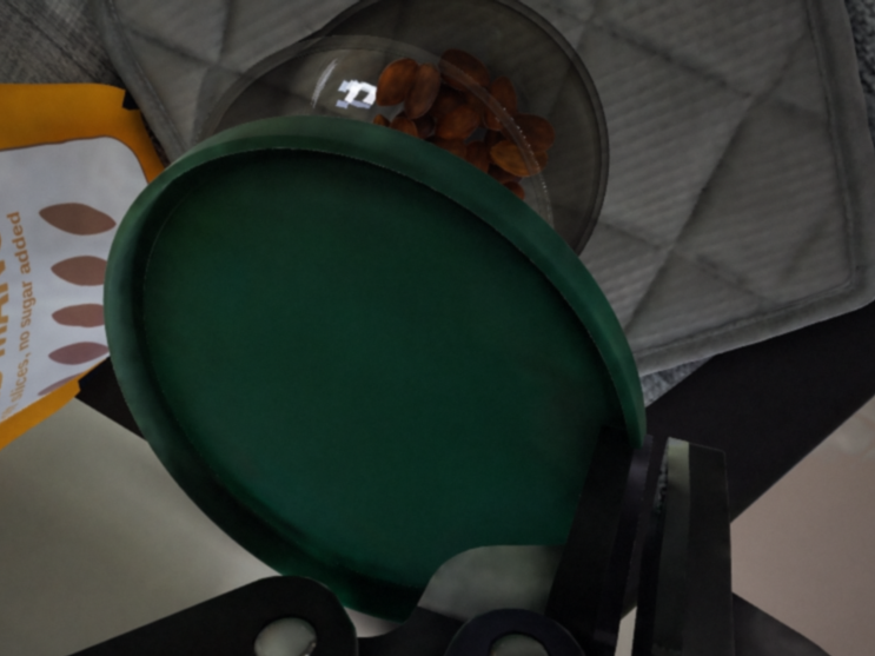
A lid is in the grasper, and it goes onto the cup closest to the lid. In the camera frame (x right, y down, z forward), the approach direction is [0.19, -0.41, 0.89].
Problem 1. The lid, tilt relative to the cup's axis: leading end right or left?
Right
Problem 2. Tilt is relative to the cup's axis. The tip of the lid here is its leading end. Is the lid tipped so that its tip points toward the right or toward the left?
Its tip points toward the right.
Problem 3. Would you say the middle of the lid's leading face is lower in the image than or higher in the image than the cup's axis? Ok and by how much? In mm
19.4 mm lower
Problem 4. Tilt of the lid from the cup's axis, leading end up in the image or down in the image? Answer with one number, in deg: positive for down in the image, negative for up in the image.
-8
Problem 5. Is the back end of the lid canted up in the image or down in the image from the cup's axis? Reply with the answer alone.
Down
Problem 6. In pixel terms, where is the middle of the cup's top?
(361, 243)
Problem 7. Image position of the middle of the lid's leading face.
(360, 403)
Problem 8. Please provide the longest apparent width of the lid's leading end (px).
576
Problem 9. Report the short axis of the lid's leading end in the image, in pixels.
414
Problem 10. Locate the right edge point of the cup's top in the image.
(556, 254)
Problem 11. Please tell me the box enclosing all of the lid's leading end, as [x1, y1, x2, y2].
[127, 114, 646, 599]
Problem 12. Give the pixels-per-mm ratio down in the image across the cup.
5.3
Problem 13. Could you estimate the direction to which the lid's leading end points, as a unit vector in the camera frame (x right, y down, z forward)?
[0.35, -0.52, 0.78]
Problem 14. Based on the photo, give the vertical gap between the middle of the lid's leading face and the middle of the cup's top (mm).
23.7
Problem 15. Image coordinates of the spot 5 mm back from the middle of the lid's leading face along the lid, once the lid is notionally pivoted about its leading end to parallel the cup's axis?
(350, 419)
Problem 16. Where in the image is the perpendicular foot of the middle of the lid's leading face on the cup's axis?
(314, 288)
